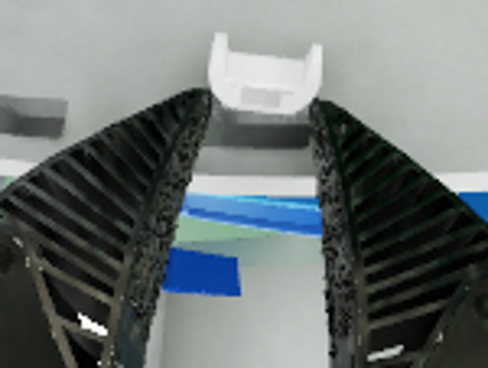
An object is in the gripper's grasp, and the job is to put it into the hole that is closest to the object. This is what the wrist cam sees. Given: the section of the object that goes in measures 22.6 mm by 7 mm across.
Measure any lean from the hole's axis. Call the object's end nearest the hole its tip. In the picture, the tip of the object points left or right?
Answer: left
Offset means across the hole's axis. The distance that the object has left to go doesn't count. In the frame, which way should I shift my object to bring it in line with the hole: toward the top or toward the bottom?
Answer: bottom
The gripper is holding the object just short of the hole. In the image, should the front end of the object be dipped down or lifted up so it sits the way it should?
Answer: down
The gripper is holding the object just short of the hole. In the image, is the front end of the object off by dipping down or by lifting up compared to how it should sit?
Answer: up
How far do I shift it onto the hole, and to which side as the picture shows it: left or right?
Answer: 3.4 mm to the left
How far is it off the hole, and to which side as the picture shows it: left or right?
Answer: 3.4 mm to the right
